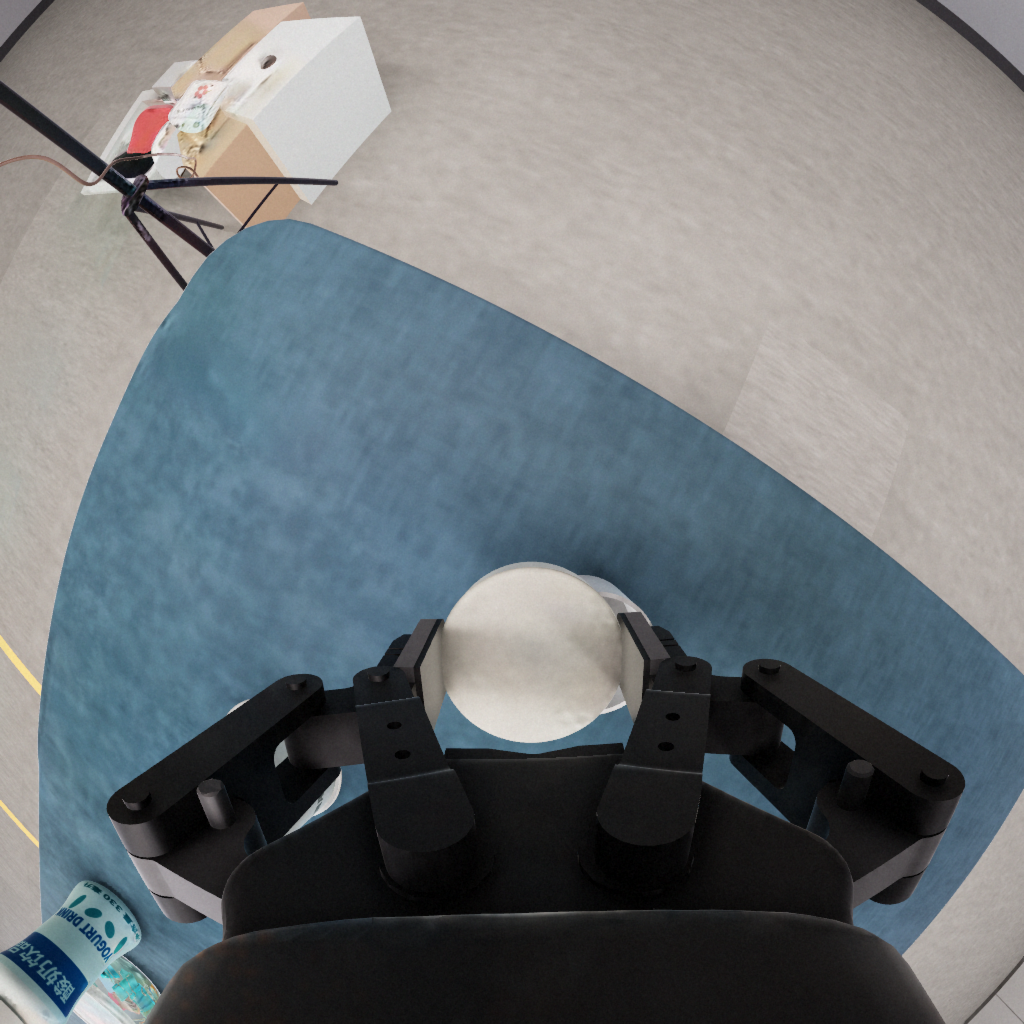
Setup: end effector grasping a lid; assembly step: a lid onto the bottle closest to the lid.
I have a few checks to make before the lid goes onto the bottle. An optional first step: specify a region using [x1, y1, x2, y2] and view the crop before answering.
[350, 310, 800, 760]
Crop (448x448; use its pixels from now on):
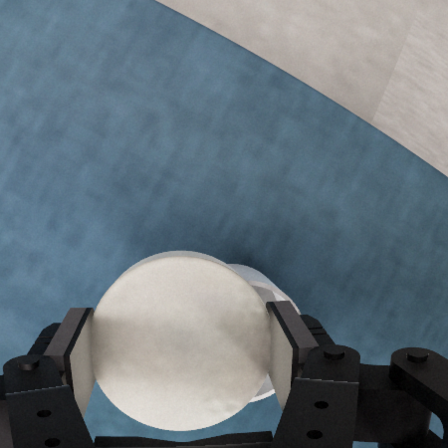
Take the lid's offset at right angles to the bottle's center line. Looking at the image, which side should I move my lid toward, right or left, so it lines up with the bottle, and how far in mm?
Right, 19.4 mm
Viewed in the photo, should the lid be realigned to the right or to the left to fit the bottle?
Right
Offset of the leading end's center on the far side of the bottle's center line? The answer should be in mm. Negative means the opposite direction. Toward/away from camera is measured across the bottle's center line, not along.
-18.1
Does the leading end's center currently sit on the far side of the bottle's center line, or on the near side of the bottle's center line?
Near side
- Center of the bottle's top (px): (243, 343)
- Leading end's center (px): (180, 330)
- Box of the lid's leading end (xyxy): [99, 250, 261, 404]
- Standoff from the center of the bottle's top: 21.3 mm
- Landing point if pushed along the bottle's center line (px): (179, 315)
